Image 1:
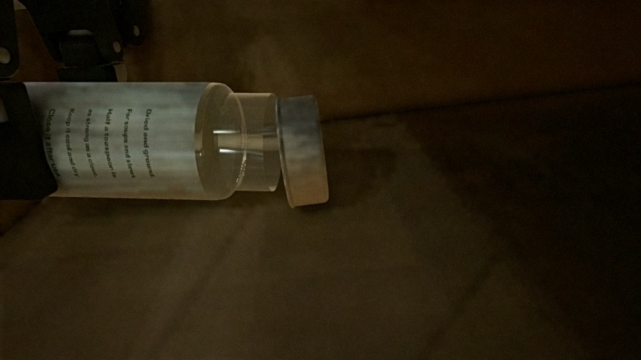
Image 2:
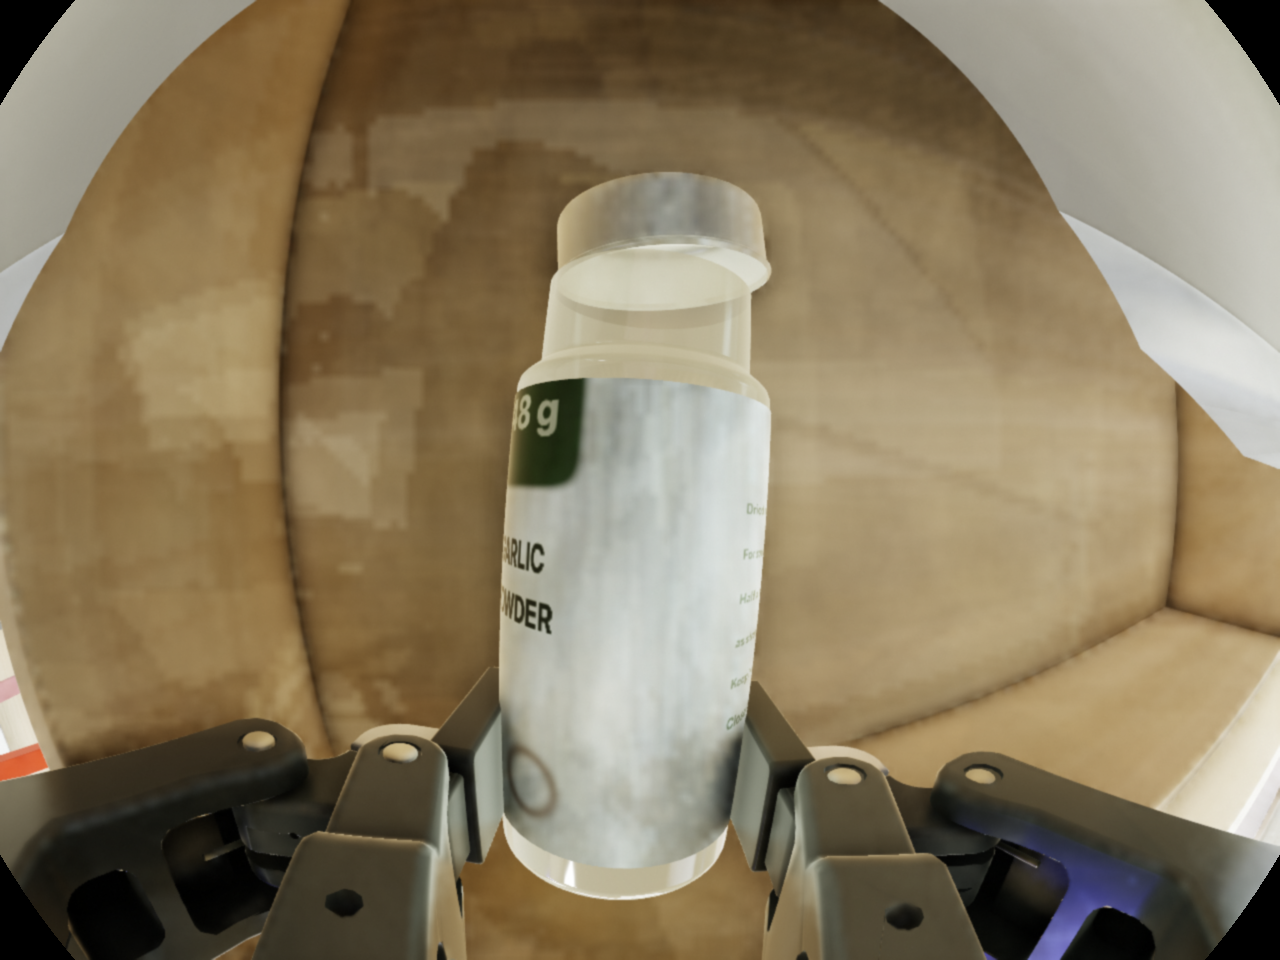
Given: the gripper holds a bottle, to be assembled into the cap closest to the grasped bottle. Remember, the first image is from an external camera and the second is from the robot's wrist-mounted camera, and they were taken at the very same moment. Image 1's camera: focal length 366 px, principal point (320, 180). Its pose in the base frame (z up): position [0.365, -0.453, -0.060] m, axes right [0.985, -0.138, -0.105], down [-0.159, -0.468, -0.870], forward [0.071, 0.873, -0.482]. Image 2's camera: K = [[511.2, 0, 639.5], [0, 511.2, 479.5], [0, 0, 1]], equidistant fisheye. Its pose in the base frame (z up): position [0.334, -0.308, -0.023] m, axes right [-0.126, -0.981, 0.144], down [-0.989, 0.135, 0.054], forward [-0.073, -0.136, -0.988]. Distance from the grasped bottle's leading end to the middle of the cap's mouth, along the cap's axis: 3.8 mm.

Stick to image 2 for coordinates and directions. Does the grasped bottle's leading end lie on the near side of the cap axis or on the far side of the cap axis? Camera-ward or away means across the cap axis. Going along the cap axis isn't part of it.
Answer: Near side

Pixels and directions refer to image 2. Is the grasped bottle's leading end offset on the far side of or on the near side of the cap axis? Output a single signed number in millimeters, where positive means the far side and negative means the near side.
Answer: -4.0

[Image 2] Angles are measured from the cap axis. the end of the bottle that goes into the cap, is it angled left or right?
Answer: right

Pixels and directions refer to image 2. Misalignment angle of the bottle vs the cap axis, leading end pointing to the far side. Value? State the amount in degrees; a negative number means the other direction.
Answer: 7

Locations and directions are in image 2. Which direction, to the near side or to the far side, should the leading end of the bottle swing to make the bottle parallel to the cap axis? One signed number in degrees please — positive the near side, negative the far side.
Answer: 7

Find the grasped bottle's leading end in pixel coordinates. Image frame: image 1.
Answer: (273, 142)

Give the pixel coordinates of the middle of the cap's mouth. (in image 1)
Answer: (285, 153)

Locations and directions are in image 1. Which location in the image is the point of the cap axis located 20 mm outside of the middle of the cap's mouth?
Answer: (231, 160)

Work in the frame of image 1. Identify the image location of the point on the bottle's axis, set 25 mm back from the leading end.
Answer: (207, 142)

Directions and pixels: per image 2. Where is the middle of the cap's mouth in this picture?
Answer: (663, 282)

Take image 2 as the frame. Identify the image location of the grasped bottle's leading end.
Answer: (650, 295)

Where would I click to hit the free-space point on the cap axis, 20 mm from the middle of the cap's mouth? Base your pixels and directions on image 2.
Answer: (669, 385)

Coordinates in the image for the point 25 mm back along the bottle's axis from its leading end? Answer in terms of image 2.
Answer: (641, 432)

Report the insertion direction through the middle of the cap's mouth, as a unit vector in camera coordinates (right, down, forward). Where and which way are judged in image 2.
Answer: [-0.05, -1.00, -0.06]

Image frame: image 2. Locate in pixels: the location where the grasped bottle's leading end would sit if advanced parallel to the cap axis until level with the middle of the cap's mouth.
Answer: (649, 276)

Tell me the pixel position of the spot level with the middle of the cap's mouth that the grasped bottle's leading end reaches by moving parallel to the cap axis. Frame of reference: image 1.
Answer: (284, 141)

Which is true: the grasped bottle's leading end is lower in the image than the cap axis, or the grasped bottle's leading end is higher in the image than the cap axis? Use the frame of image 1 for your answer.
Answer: Higher

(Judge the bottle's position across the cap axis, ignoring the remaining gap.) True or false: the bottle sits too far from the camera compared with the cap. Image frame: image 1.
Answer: True
